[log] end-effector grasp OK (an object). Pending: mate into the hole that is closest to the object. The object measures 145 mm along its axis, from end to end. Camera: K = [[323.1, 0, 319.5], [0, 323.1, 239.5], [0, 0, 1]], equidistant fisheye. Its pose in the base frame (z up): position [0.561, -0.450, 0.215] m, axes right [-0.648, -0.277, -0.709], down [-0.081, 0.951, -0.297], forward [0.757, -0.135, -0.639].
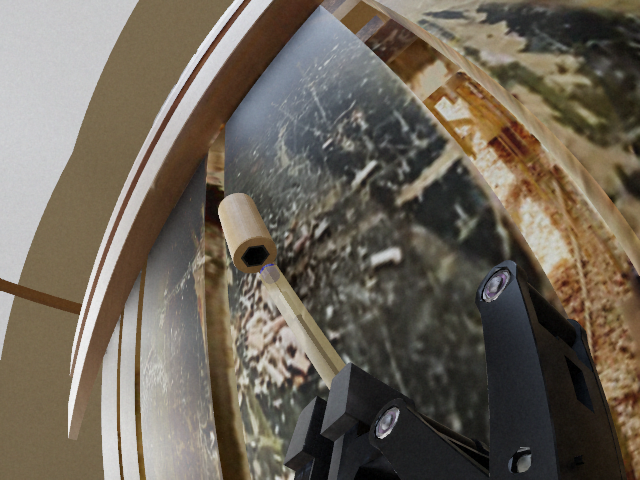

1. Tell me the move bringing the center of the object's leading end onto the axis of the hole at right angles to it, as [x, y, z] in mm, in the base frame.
[3.0, 4.7, -3.3]

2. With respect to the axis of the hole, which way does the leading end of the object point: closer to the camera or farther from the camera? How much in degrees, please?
closer, 2.5°

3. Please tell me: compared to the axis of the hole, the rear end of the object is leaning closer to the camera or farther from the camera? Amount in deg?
farther, 2.5°

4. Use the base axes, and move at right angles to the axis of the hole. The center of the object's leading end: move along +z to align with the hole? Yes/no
no

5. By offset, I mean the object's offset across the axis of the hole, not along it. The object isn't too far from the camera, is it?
No, it isn't.

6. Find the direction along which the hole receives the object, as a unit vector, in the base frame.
[0.85, -0.53, 0.00]
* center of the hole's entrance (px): [255, 256]
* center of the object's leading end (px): [267, 269]
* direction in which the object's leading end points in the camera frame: [-0.50, -0.57, 0.66]
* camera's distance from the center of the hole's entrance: 12.2 cm
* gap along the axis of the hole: 15.5 mm
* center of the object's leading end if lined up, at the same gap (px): [267, 283]
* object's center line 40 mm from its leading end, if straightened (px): [315, 370]
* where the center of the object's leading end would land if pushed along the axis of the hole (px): [255, 242]
